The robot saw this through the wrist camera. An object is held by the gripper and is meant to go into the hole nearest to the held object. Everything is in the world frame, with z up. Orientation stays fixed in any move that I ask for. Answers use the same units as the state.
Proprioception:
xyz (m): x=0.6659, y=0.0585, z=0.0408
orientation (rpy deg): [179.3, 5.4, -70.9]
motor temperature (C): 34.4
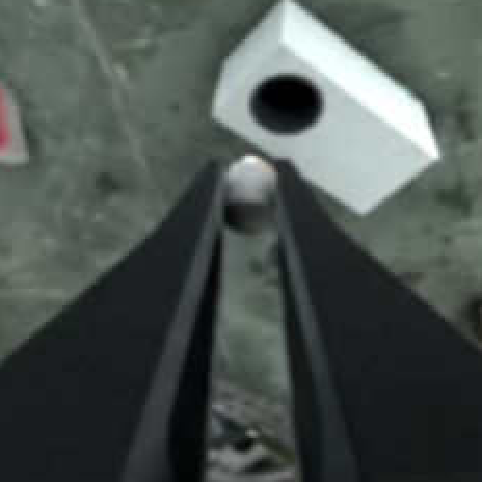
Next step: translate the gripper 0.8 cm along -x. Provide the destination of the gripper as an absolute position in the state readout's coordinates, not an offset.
x=0.6579, y=0.0585, z=0.0408

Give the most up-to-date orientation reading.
[179.3, 5.4, -70.9]
